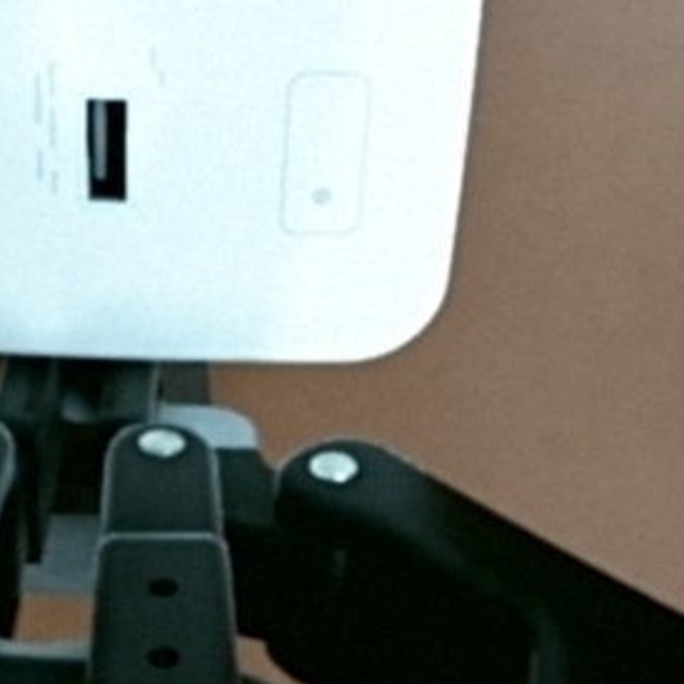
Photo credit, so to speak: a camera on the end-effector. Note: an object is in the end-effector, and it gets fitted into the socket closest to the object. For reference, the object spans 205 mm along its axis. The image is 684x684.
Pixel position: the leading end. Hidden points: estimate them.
(88, 407)

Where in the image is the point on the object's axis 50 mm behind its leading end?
(83, 89)

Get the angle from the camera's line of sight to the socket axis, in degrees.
54°

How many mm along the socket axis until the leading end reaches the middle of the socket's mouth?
10 mm

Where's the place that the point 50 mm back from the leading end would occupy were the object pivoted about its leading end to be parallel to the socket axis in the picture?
(79, 80)

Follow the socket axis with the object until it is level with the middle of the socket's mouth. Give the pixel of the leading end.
(91, 461)

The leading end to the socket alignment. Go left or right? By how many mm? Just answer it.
0 mm

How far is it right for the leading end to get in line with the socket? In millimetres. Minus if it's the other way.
0

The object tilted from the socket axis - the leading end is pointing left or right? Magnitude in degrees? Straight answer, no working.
Left, 1°

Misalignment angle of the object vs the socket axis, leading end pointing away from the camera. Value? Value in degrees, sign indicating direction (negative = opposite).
4

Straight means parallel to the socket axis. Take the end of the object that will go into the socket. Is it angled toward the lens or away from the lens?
Away from the lens

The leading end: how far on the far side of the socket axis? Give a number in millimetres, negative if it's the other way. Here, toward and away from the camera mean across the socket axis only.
0
